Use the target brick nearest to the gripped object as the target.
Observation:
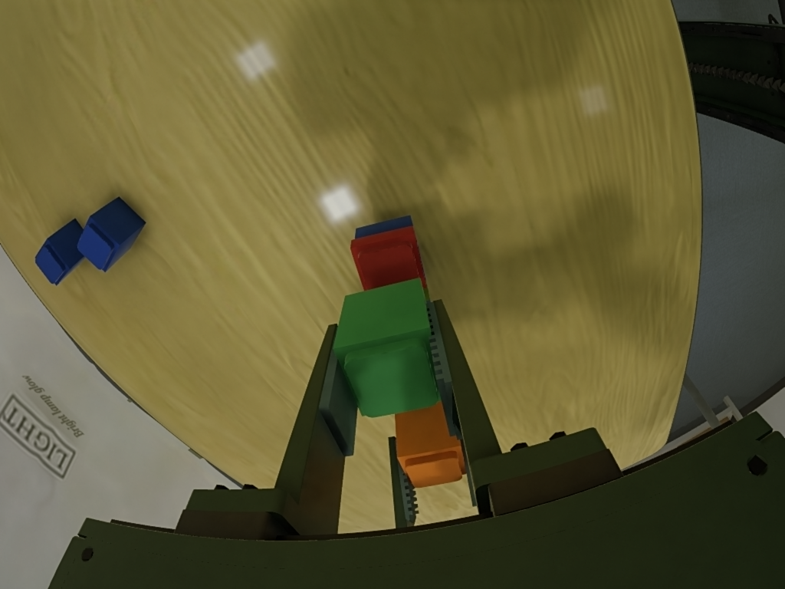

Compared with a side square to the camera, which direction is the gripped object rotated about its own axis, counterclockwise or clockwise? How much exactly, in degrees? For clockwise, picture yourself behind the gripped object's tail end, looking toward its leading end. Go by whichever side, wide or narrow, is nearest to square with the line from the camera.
13.9° counterclockwise
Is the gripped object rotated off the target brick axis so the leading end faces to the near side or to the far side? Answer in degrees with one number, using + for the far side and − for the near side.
+7.5
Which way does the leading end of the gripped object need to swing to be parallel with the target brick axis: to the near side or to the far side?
Near side
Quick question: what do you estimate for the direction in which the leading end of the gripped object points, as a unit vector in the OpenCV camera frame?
[-0.01, -0.44, 0.90]
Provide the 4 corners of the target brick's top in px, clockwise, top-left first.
(355, 255), (411, 243), (422, 290), (370, 301)
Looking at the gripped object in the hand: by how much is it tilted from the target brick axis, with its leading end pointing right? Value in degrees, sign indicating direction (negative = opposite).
+1.3
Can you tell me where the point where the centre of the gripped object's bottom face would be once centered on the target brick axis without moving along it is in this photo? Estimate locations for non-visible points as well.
(392, 310)
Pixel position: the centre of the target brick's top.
(390, 273)
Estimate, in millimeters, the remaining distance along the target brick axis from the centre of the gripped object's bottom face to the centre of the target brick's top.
30.3 mm
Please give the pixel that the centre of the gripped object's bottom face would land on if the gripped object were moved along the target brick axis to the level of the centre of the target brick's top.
(389, 282)
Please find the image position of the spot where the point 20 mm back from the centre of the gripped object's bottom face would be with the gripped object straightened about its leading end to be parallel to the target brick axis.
(393, 351)
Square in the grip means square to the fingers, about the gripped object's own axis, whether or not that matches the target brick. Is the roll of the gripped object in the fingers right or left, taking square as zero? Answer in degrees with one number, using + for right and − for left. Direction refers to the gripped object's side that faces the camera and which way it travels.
-0.3
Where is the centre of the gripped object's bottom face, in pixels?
(391, 319)
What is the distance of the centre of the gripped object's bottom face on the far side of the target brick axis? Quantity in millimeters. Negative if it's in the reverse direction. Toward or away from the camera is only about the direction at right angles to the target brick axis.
+4.8
